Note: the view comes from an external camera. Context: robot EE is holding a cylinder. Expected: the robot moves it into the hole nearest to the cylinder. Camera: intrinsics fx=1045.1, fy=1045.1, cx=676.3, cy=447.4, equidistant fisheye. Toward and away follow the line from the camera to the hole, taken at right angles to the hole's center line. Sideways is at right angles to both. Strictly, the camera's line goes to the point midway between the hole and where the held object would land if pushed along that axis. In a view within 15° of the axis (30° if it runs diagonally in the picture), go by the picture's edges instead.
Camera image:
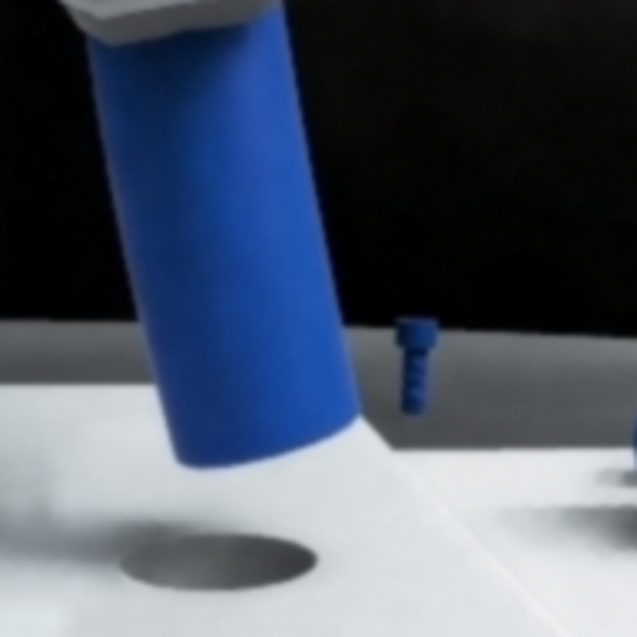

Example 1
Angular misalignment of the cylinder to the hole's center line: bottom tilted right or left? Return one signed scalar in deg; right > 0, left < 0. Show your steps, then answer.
Bottom at (269, 438)
30 mm back along its center line: (193, 78)
If it were straight, that would be at (287, 71)
The difference has a component of 93.5 px left
At about 12.18 px/mm, that's 93.5 / 12.18 = 7.7 mm
Its back end leans asin(7.7 / 30) = 15° that way, so its bottom points right
Answer: 15
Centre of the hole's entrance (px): (217, 558)
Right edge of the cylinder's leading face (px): (362, 414)
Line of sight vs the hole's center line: 74 deg
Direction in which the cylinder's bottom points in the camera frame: [0.16, 0.95, 0.28]
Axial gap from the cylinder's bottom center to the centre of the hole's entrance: 10.0 mm
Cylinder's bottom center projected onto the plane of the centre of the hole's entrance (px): (270, 557)
